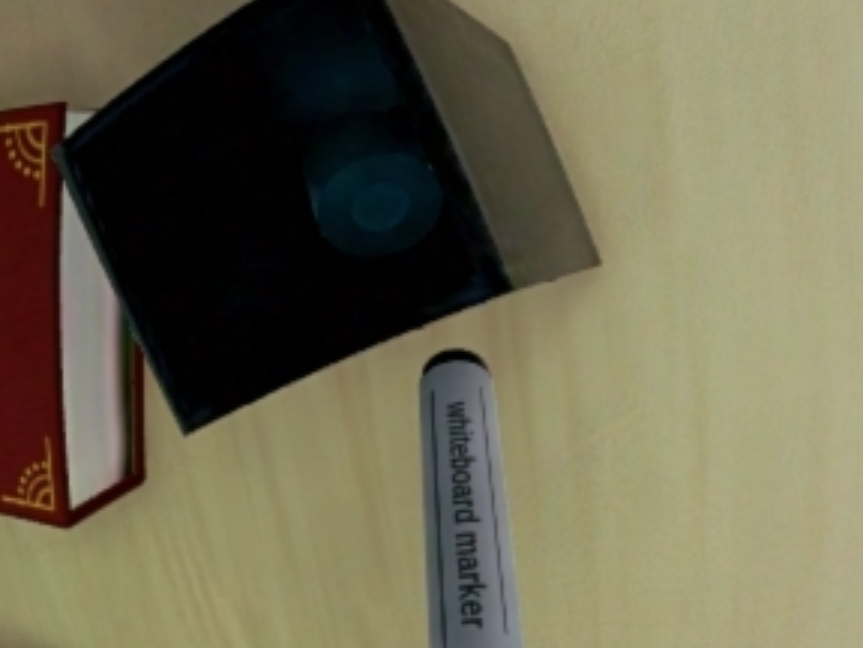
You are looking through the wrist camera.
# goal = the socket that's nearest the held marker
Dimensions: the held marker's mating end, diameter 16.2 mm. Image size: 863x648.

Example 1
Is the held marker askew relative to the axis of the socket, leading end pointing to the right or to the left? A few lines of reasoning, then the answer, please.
Leading end at [455, 371]
50 mm back along its center line: [468, 541]
If it were straight, that would be at [522, 544]
The difference has a component of 49.0 px to the left
At about 5.37 px/mm, that's 49.0 / 5.37 = 9.1 mm
Its back end leans asin(9.1 / 50) = 10° that way, so its leading end points to the right
So: Right
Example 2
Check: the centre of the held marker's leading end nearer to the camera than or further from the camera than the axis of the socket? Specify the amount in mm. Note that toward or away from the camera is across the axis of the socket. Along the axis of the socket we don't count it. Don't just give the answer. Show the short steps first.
Leading end at [455, 371], socket at [380, 207]
Gap along the axis ≈ 87.2 mm
Pushed straight in, it lands at [379, 189]
Its miss has a component of 16.9 px nearer to the camera
Scale that way ≈ 2.71 px/mm
Offset = 16.9 / 2.71 = 6.2 mm
So: 6.2 mm nearer
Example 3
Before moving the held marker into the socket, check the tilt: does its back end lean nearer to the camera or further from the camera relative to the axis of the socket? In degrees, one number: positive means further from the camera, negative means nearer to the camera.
-7
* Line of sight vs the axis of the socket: 32 degrees
